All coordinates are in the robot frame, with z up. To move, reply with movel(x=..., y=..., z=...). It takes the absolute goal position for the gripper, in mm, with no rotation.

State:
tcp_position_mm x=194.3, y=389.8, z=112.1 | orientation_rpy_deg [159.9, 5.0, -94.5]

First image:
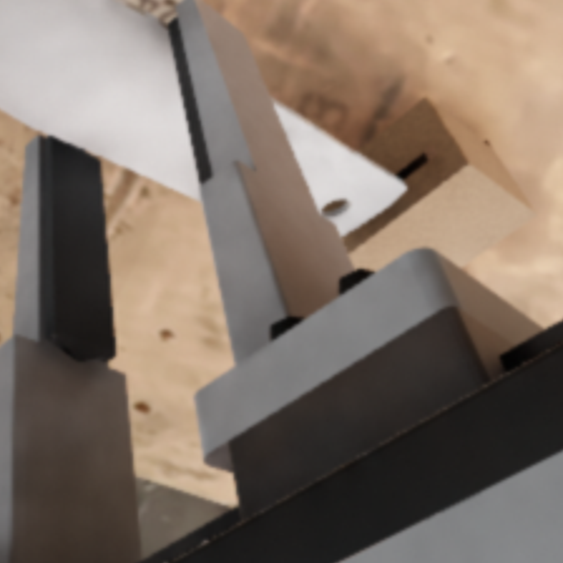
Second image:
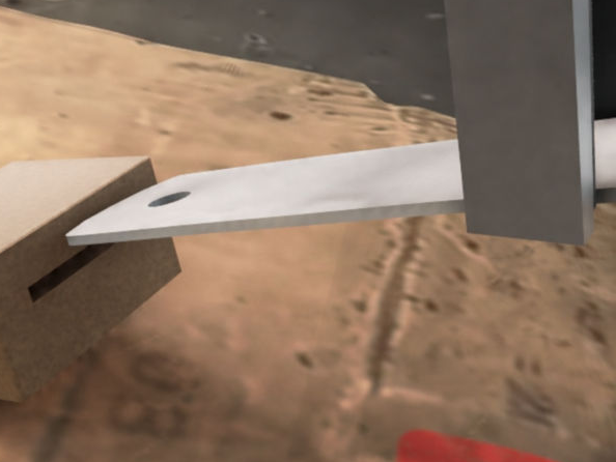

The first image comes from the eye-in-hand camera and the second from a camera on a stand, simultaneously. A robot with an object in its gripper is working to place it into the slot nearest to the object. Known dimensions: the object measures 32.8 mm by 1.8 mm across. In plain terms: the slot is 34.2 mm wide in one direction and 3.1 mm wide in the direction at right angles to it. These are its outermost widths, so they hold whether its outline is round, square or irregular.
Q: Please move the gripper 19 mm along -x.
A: movel(x=175.3, y=389.8, z=112.1)

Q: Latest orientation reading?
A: [159.9, 5.0, -94.5]
